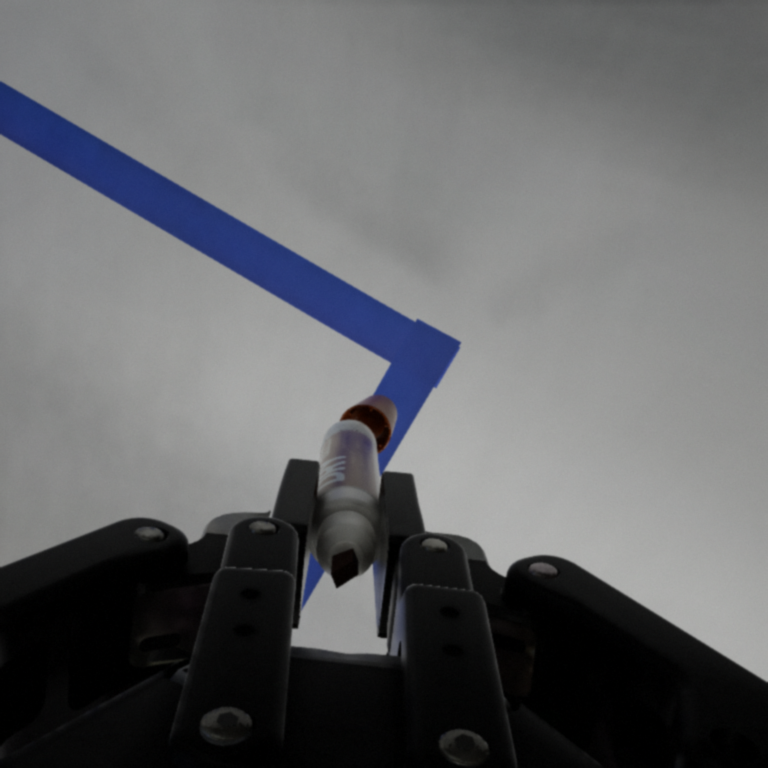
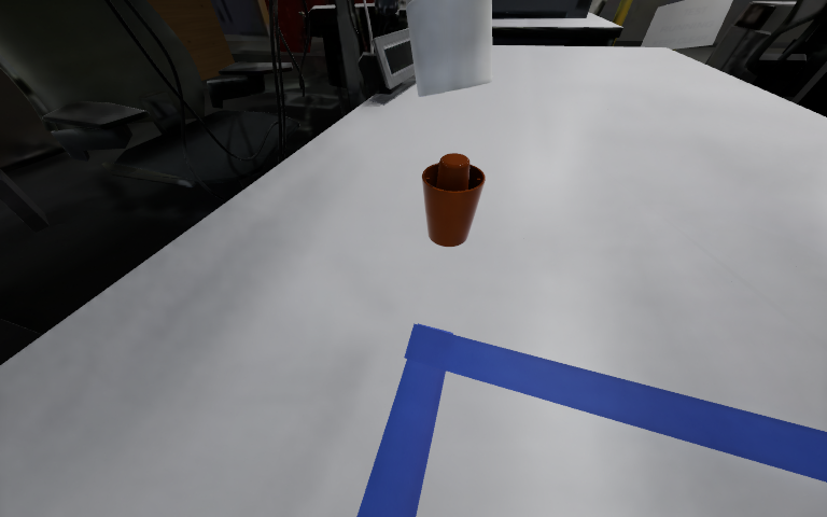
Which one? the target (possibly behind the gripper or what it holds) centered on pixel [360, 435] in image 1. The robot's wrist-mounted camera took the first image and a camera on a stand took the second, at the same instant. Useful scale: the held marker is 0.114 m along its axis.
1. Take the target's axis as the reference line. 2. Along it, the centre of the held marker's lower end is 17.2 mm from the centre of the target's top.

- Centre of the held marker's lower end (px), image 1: x=349, y=446
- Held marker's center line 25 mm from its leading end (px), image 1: x=348, y=464
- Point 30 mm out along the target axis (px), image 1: x=338, y=463
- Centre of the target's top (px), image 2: x=455, y=158
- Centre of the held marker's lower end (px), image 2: x=454, y=89
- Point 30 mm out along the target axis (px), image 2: x=468, y=18
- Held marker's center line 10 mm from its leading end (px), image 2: x=450, y=36
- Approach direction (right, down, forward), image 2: [0.02, 0.70, 0.72]
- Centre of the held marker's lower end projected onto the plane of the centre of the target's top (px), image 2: x=449, y=158
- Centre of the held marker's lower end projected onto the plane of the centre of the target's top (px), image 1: x=361, y=430

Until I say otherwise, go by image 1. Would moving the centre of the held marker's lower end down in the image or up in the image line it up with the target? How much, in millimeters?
1.7 mm down

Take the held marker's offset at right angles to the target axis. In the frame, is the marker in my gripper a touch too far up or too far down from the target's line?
up

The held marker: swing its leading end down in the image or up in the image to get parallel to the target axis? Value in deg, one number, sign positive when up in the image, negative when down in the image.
6

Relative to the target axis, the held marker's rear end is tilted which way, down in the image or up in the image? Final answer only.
Up

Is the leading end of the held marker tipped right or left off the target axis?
Left

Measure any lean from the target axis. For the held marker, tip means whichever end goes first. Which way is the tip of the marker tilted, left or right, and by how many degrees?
Left, 14 degrees

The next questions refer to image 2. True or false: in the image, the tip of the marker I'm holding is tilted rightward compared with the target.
True

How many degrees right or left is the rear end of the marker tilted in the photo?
10° left.

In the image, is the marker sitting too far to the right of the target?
No

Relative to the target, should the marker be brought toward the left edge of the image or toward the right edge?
It should be brought toward the right edge.
